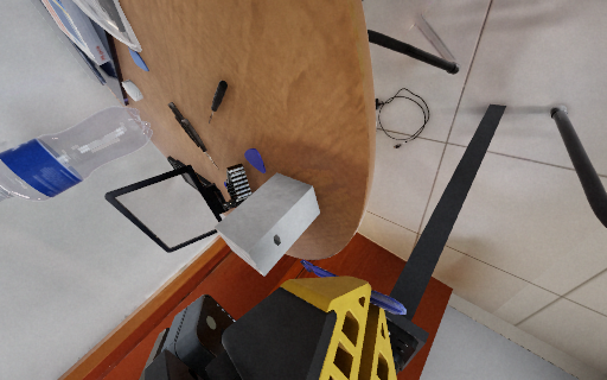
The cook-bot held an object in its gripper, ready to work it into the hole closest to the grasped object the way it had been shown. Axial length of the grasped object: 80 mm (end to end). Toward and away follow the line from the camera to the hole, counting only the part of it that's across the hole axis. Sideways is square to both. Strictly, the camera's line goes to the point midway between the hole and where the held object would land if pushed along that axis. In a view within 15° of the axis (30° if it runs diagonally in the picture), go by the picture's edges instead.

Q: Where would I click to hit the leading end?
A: (305, 265)
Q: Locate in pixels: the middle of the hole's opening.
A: (277, 240)
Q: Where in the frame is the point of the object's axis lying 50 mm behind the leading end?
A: (353, 288)
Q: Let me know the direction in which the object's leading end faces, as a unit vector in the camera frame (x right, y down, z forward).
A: [-0.52, 0.03, 0.85]
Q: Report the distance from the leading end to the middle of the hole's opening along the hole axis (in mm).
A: 33.9 mm
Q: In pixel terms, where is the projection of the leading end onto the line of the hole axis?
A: (308, 260)
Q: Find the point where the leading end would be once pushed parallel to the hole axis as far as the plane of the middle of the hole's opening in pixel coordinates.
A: (274, 245)
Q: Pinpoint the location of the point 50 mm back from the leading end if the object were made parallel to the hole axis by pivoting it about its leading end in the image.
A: (368, 306)
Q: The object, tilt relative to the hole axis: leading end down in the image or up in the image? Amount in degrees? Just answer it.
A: Down, 4.8 degrees
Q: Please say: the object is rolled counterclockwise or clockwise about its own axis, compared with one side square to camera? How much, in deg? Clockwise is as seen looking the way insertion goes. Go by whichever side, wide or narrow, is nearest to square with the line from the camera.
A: Hard to tell from this view: probably between 35.0 degrees clockwise and 1.0 degrees clockwise. I'd look again from closer, or from another side.
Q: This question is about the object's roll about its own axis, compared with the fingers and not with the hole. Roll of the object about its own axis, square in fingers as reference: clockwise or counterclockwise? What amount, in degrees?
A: Unclear from this view: somewhere between 6.0 degrees clockwise and 28.0 degrees counterclockwise. A closer look or another angle would help.
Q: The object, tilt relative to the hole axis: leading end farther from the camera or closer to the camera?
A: Farther
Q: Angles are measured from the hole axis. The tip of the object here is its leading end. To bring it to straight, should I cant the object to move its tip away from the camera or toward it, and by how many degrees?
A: Tip toward the camera, 27.3°
